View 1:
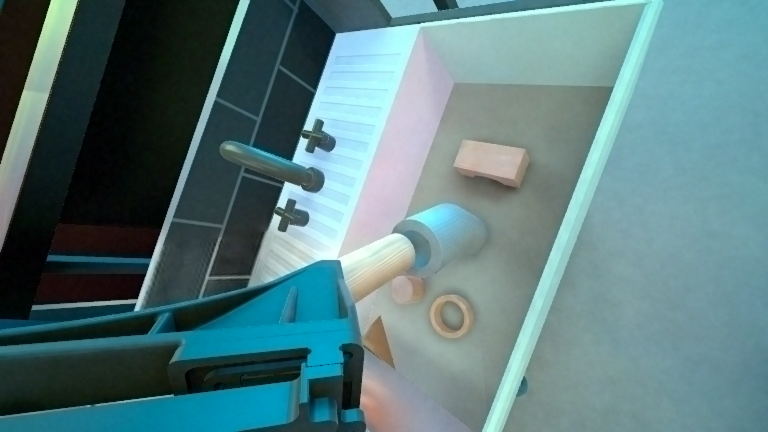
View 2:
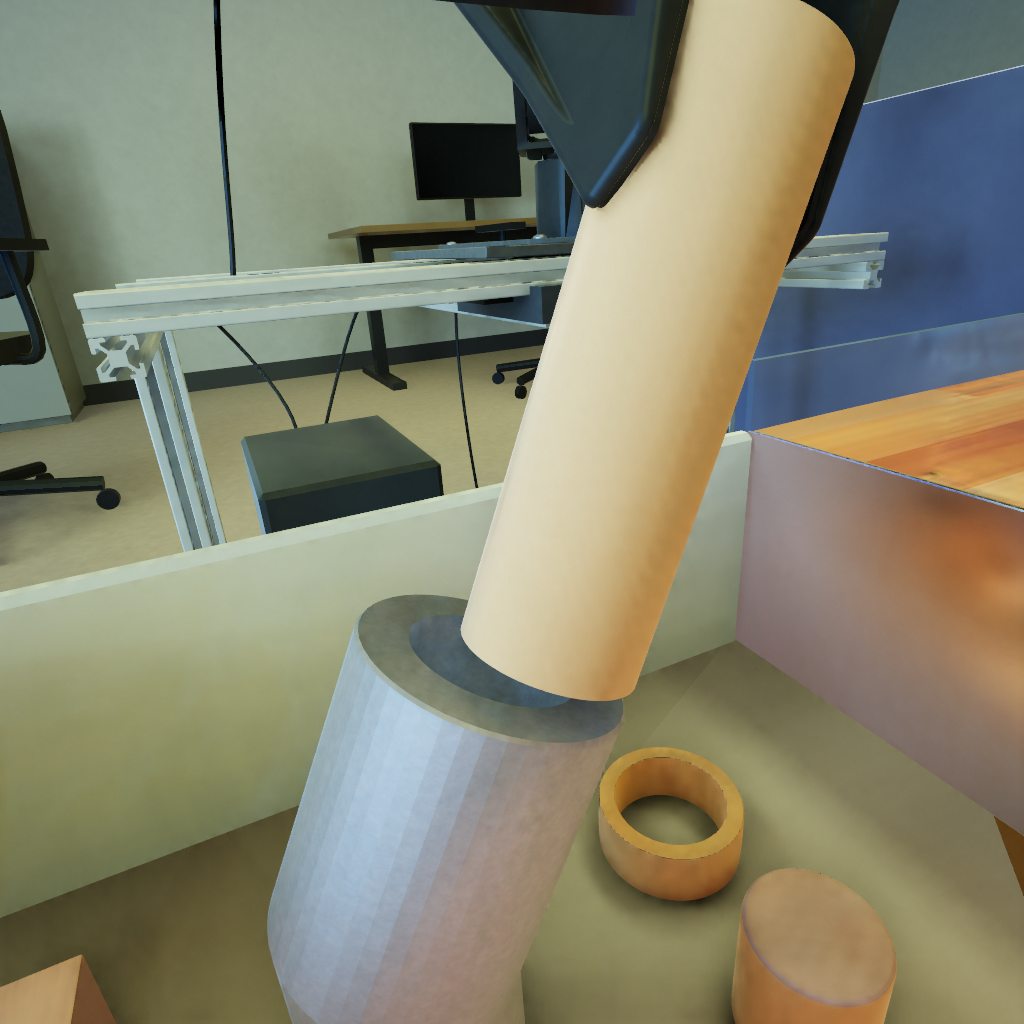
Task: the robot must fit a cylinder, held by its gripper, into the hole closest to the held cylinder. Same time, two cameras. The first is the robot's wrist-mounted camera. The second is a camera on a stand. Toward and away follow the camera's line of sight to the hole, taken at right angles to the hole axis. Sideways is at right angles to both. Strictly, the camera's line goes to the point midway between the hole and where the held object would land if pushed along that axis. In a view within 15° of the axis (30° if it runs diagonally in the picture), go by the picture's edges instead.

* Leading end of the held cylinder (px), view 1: (399, 251)
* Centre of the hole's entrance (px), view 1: (414, 249)
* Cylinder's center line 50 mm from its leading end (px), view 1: (355, 275)
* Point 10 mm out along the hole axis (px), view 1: (406, 253)
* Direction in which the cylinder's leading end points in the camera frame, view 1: [0.61, -0.22, 0.76]
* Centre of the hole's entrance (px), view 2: (493, 656)
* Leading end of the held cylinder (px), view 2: (548, 651)
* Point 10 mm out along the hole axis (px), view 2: (511, 604)
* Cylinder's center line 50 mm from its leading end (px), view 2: (646, 348)
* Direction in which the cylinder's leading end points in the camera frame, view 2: [-0.28, 0.94, 0.18]
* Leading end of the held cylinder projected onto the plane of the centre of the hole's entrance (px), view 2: (534, 686)
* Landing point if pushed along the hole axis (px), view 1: (404, 248)

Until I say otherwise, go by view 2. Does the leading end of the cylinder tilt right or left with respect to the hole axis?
Right

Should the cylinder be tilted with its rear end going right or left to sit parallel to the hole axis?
Right

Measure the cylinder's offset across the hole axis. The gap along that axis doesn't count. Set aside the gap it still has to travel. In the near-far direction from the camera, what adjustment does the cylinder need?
Move it farther from the camera.

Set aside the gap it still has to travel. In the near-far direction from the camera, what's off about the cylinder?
It's too near the camera.

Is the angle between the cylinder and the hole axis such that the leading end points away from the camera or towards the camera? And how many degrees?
Towards, 0.7 degrees

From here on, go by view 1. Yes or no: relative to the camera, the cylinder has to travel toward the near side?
Yes

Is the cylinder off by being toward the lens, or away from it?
Away from the lens, 9.1 mm.
